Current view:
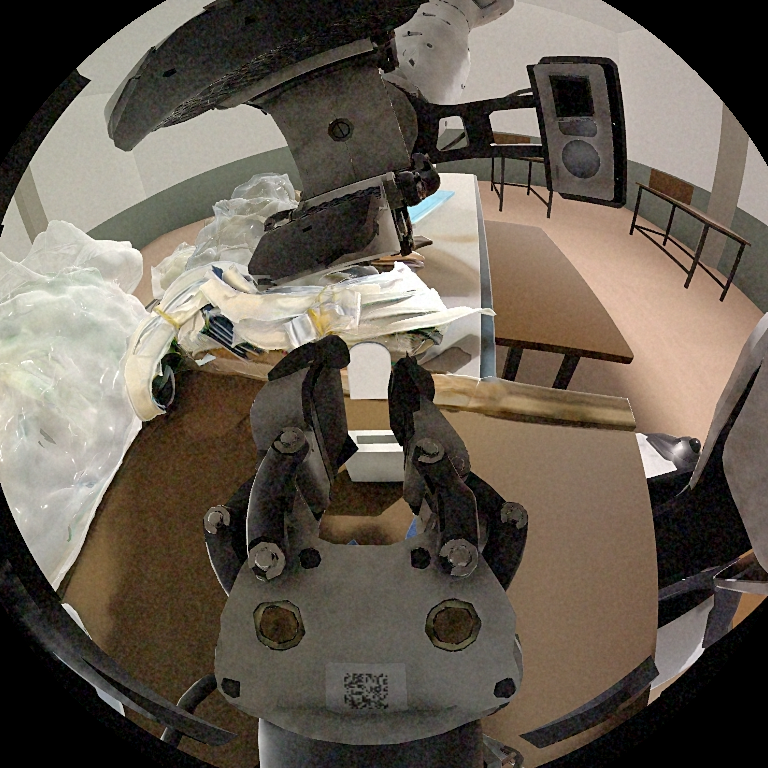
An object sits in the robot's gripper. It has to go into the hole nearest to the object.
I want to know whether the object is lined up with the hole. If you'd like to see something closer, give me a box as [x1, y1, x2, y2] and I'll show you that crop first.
[270, 280, 450, 460]
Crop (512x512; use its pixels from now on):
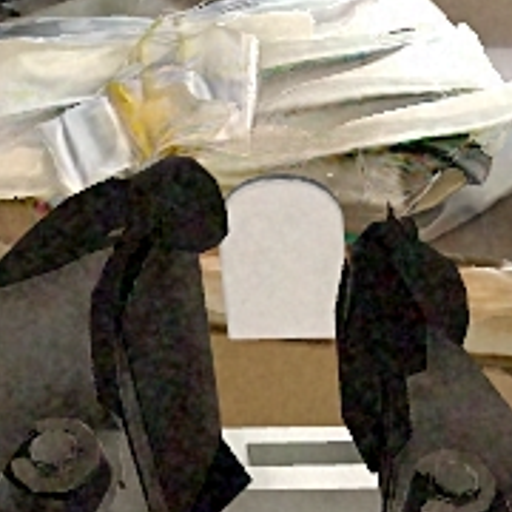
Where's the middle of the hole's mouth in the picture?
[304, 453]
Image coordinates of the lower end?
[286, 334]
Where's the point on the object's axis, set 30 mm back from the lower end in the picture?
[280, 212]
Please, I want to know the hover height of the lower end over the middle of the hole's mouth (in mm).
27.9 mm
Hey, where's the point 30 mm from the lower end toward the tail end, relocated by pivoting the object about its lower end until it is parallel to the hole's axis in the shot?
[261, 199]
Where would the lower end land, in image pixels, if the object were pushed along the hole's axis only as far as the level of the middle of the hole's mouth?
[304, 428]
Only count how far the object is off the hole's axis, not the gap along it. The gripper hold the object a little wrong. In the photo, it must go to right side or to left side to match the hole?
Left side
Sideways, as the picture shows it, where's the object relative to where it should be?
Too far right
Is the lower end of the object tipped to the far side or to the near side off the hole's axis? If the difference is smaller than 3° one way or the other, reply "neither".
far side
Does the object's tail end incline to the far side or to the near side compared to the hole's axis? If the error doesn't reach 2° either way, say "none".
near side
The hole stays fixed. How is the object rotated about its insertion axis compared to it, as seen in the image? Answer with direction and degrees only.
counterclockwise 3.5 degrees
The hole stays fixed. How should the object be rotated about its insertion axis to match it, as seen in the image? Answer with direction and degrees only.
clockwise 3.5 degrees
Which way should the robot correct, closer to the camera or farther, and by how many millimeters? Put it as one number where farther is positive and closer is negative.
-5.7 mm
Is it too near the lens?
No
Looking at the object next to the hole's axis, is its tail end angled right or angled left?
right
